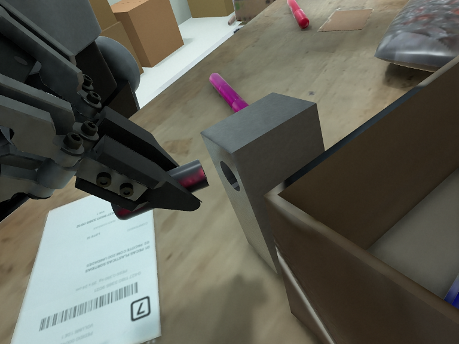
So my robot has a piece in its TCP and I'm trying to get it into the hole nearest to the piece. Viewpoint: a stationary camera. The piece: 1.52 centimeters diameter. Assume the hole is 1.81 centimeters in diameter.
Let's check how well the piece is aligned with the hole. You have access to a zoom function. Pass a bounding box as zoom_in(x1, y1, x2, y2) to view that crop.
zoom_in(160, 120, 270, 230)
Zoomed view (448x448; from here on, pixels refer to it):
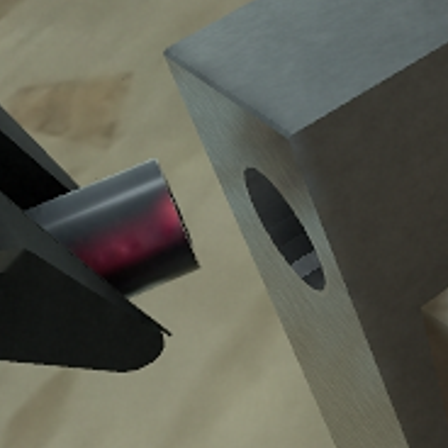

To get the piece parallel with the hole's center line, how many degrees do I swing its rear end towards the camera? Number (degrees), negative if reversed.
11.6

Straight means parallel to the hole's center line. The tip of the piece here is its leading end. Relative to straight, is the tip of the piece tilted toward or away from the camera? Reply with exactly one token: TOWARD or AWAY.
TOWARD

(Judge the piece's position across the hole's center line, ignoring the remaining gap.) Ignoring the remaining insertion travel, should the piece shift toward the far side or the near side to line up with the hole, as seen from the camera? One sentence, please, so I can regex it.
It should shift toward the near side.

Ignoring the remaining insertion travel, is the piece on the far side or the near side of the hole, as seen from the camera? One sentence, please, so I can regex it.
It is on the far side.

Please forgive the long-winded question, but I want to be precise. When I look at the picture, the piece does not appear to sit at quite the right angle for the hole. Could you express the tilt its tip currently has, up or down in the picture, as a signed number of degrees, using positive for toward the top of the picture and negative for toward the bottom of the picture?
-8.9°

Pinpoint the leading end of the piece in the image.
(179, 213)

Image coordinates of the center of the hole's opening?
(283, 229)

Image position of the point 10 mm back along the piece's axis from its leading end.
(106, 243)

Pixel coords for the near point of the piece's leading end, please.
(175, 211)

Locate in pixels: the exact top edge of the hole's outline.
(246, 167)

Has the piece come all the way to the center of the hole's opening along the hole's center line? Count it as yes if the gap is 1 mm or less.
No

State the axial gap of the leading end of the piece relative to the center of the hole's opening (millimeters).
9.4 mm

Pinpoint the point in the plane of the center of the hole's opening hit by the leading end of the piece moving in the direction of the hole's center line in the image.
(240, 176)
